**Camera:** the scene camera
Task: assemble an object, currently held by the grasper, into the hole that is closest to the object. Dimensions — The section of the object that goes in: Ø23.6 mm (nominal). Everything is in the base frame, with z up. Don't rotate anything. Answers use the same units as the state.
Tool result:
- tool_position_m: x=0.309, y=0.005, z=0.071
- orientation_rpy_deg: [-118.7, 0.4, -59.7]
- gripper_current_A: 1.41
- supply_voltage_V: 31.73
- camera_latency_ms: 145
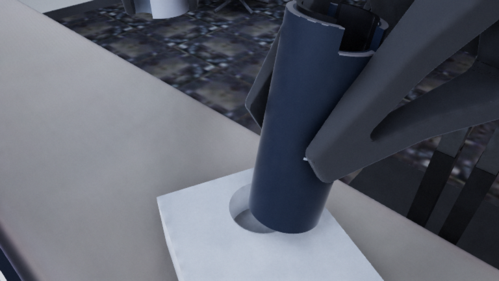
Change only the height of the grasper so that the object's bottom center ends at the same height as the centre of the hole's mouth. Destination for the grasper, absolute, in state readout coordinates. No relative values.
x=0.309, y=0.005, z=0.057
